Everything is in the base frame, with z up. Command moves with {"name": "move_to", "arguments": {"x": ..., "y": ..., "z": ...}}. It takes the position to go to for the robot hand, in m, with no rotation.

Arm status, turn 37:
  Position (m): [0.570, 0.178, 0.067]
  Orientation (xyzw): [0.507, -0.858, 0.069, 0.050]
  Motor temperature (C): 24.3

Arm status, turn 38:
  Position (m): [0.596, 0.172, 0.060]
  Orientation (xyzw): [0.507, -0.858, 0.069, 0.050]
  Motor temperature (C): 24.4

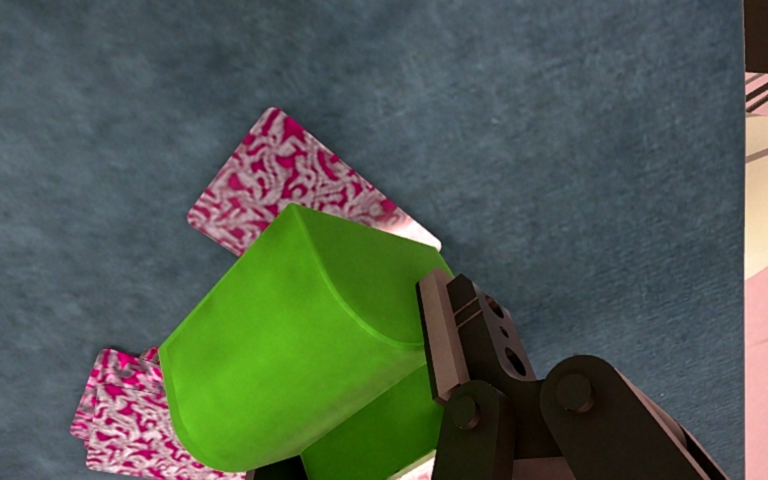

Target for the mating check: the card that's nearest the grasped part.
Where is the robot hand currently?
[0.596, 0.172, 0.060]
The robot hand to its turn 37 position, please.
{"name": "move_to", "arguments": {"x": 0.570, "y": 0.178, "z": 0.067}}
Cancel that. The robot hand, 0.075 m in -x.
{"name": "move_to", "arguments": {"x": 0.521, "y": 0.172, "z": 0.060}}
